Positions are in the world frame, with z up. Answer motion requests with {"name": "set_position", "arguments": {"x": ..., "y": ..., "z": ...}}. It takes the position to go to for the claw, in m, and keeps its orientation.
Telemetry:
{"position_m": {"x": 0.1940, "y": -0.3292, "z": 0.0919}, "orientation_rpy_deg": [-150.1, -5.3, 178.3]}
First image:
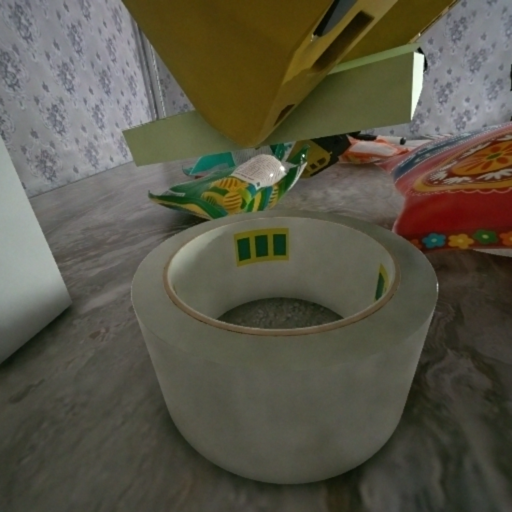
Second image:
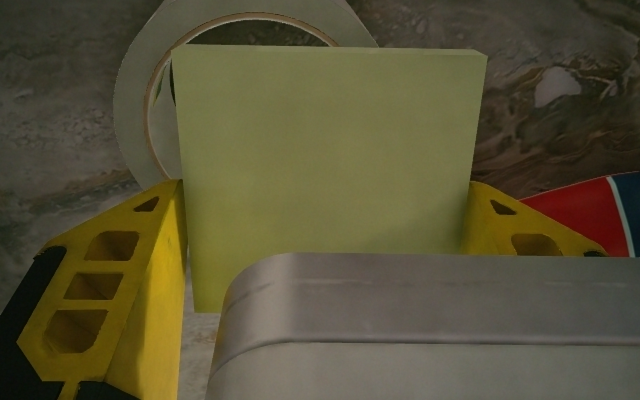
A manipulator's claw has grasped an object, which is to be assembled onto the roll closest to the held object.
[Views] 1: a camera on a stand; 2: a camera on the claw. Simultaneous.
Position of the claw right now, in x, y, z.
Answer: {"x": 0.1940, "y": -0.3292, "z": 0.0919}
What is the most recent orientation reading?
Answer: [-150.1, -5.3, 178.3]
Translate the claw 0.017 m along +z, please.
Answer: {"name": "set_position", "arguments": {"x": 0.1940, "y": -0.3292, "z": 0.1089}}
